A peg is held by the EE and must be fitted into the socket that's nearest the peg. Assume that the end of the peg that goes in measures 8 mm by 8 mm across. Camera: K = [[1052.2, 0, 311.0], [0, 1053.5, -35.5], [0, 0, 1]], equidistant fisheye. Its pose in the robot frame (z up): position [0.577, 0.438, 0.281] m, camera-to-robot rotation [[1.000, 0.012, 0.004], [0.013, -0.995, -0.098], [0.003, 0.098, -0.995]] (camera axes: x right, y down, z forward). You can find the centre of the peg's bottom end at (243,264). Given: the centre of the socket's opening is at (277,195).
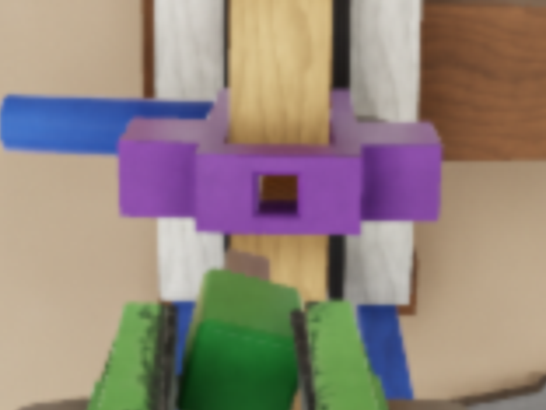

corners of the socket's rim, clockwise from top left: (255,174), (299,175), (299,216), (255,215)
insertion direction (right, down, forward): [0.00, -0.10, 1.00]
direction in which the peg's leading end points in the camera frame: [-0.06, -0.04, 1.00]
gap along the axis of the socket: 32 mm
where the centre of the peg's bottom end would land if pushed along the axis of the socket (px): (252,208)
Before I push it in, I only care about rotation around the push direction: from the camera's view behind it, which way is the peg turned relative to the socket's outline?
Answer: Clockwise
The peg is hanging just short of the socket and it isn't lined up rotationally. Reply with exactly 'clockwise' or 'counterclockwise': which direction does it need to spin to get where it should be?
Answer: counterclockwise
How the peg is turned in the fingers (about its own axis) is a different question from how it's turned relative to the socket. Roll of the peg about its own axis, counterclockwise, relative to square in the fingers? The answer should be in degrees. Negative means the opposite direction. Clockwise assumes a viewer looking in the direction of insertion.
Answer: -14.2
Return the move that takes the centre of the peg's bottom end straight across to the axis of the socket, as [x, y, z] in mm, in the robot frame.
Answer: [5.4, 3.1, 0.0]
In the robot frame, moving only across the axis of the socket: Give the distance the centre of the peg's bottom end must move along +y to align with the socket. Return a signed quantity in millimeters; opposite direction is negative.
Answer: +3
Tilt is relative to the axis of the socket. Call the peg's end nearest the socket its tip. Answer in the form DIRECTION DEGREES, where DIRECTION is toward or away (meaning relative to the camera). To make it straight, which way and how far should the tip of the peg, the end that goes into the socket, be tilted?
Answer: toward 3.6
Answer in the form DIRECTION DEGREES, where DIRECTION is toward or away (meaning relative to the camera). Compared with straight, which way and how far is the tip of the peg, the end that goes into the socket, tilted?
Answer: away 3.6
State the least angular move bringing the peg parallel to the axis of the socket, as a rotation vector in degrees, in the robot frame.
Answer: [3, -3, 0]
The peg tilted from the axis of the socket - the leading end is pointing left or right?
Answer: left
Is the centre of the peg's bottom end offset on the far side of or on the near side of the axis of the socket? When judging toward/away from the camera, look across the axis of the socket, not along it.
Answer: far side
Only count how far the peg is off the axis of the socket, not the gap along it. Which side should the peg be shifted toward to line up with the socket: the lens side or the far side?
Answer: the lens side
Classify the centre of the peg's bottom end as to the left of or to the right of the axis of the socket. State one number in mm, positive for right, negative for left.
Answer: -5
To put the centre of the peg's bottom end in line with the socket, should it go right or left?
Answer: right
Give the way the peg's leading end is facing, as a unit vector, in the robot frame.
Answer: [-0.05, -0.06, -1.00]
